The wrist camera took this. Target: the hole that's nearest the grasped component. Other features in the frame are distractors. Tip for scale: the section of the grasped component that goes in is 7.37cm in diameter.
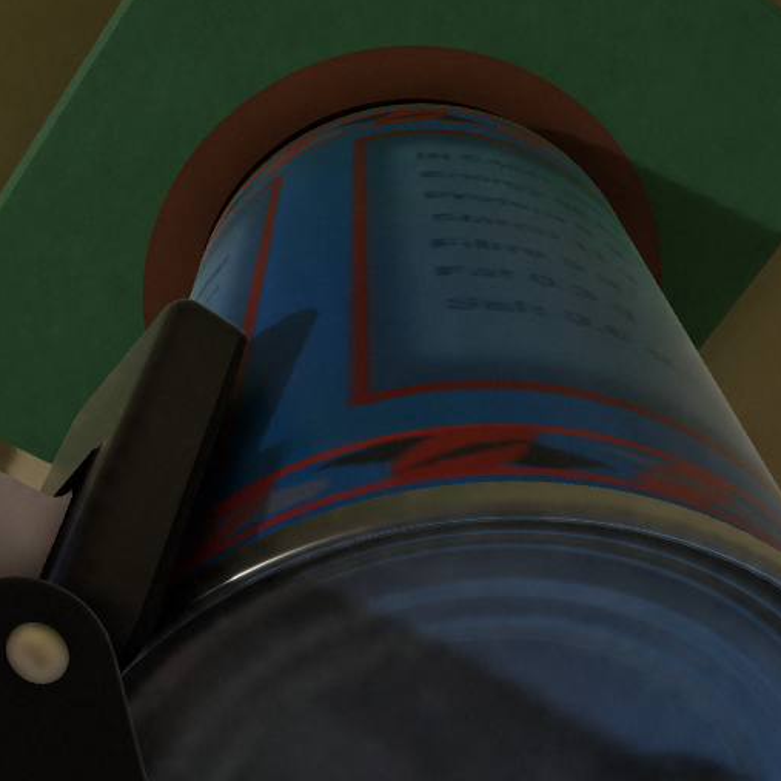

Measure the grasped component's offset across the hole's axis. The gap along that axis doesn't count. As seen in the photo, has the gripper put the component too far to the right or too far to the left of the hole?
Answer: It has put it too far to the right.

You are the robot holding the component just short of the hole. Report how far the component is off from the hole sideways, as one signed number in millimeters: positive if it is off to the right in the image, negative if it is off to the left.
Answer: +1 mm

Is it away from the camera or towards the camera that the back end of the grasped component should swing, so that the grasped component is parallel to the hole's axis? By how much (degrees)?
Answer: towards, 0.1 degrees

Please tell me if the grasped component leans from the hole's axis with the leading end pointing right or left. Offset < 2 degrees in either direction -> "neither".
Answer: right

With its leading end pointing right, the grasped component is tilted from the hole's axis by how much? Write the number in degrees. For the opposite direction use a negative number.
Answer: +3.6

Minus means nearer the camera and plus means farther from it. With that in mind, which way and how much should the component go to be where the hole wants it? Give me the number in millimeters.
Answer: +3 mm

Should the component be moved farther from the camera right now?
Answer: Yes
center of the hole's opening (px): [409, 302]
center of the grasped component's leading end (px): [418, 314]
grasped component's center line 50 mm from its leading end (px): [437, 477]
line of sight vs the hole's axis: 23.8 degrees
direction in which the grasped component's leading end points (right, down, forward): [-0.08, -0.32, 0.94]
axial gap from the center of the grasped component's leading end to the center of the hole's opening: 12 mm
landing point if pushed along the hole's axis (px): [411, 286]
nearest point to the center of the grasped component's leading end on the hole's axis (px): [417, 331]
